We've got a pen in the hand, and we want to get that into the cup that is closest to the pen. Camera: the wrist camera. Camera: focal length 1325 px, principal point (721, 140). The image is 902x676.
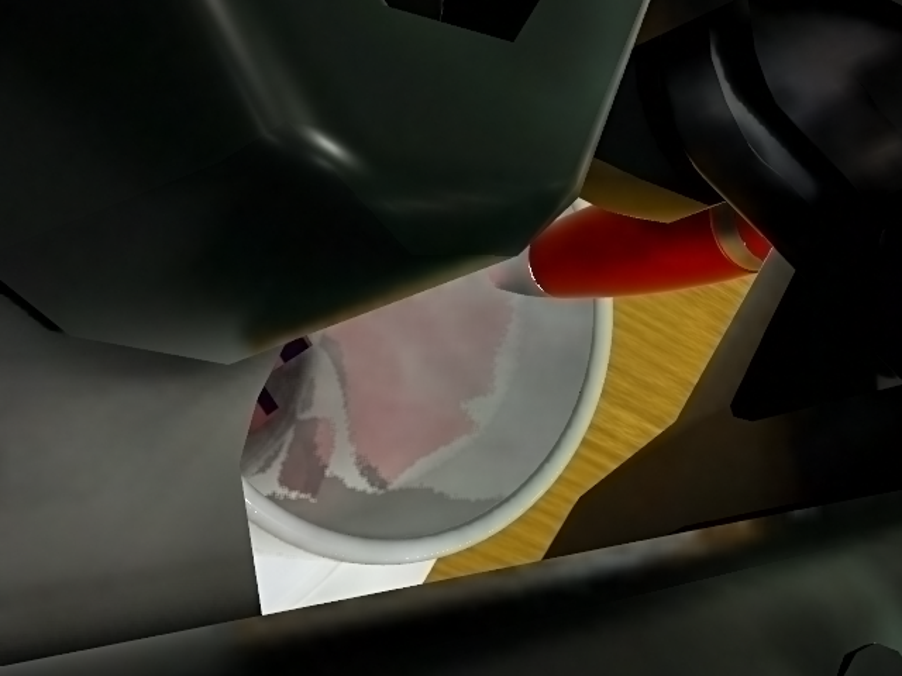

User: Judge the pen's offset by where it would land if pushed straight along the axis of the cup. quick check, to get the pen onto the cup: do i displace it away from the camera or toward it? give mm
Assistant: away from the camera, 12 mm

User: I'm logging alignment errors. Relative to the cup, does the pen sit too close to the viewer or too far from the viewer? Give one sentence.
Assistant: It sits too close to the viewer.

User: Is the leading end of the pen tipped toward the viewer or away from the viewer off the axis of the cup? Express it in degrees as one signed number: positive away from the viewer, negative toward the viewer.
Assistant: -0.2

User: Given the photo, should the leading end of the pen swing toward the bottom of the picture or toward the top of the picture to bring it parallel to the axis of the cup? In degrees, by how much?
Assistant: 0.9° down
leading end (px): (498, 273)
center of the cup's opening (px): (411, 292)
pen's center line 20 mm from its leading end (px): (584, 254)
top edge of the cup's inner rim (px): (357, 59)
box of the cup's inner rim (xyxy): [168, 62, 601, 540]
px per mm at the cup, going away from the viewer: 5.1
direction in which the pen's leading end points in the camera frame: [-0.68, 0.19, 0.71]
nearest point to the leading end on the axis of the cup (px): (563, 254)
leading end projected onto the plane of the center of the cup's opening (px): (349, 310)
